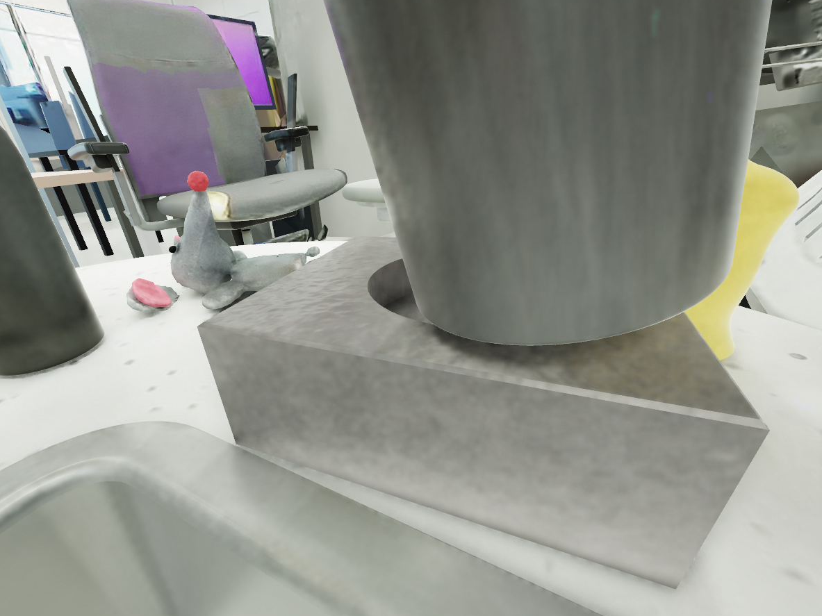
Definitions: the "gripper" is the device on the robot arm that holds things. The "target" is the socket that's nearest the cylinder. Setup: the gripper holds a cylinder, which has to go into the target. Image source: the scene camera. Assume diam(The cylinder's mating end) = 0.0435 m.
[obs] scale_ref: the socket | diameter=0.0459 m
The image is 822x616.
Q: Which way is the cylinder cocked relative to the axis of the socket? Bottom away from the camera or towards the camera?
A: away
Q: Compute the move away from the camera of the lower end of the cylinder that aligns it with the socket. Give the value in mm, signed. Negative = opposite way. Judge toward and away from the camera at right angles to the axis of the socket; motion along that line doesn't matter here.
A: 14
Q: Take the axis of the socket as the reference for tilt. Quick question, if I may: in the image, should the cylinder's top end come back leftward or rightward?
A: It should come back 13.4° rightward.
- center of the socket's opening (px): (473, 278)
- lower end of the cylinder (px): (545, 267)
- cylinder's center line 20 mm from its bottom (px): (531, 135)
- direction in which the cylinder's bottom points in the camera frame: [0.31, 0.83, 0.46]
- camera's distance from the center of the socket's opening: 8.0 cm
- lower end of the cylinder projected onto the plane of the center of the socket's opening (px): (538, 310)
